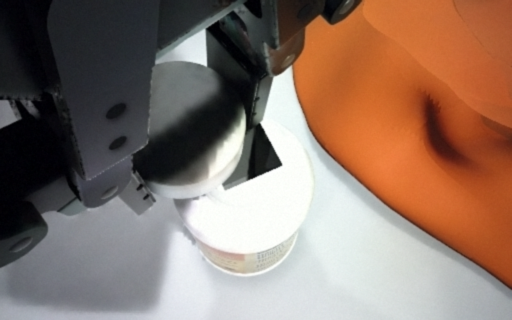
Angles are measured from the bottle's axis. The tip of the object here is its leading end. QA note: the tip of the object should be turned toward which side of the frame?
Right

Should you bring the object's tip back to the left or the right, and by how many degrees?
The right, 3°

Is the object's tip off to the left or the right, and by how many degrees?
The left, 3°

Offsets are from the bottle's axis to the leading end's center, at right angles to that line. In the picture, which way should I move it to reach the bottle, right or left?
right

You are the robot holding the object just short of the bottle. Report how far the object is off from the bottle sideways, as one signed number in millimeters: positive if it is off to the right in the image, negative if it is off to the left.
-18 mm

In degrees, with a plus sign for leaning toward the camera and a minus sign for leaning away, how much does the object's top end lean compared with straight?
+6°

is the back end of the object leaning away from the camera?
no

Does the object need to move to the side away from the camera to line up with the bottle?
No

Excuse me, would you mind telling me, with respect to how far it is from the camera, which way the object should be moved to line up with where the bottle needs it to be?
Nearer the camera

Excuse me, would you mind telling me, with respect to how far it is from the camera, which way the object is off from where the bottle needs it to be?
Too far from the camera
